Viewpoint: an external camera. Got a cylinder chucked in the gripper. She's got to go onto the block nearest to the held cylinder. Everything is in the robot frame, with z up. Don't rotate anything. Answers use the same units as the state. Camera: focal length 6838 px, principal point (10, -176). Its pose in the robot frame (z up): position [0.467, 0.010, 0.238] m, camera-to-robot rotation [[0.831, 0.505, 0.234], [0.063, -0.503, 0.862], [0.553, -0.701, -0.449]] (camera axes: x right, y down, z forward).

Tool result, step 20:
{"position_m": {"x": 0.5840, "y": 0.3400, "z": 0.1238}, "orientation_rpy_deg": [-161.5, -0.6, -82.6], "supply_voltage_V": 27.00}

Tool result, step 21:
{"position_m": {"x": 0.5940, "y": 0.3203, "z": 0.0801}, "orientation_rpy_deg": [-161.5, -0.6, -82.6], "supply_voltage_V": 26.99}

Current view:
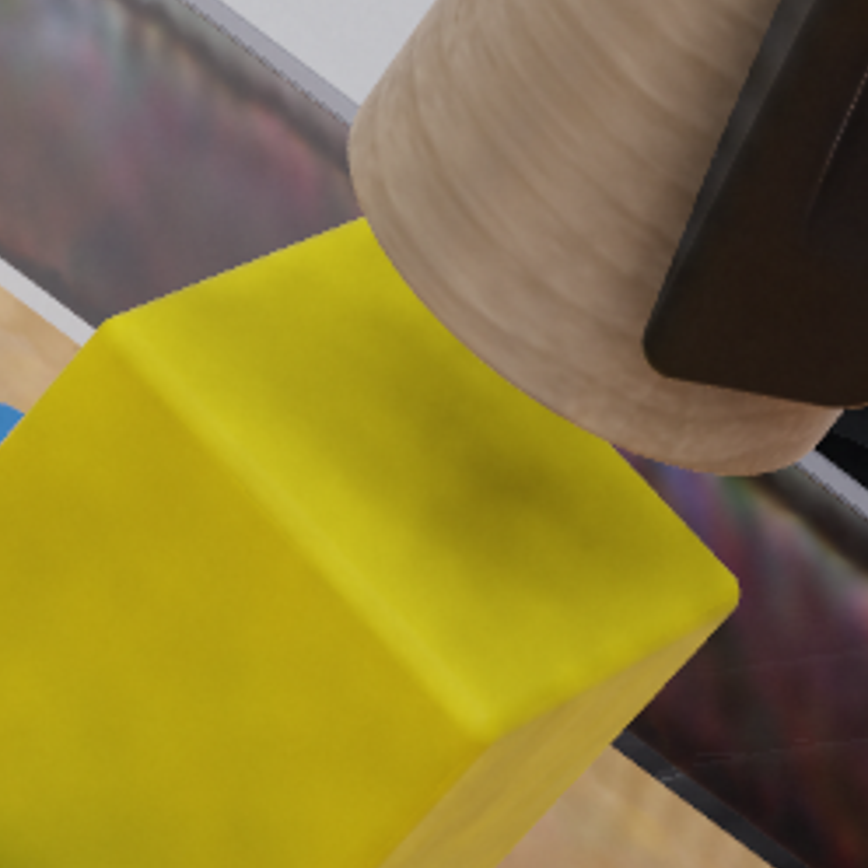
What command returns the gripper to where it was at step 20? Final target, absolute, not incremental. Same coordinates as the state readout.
{"x": 0.5840, "y": 0.3400, "z": 0.1238}
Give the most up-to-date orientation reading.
[-161.5, -0.6, -82.6]
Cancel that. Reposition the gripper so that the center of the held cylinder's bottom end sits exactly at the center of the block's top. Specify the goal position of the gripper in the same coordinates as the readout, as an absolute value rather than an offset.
{"x": 0.5941, "y": 0.3196, "z": 0.0661}
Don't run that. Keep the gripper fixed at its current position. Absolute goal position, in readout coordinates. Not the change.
{"x": 0.5940, "y": 0.3203, "z": 0.0801}
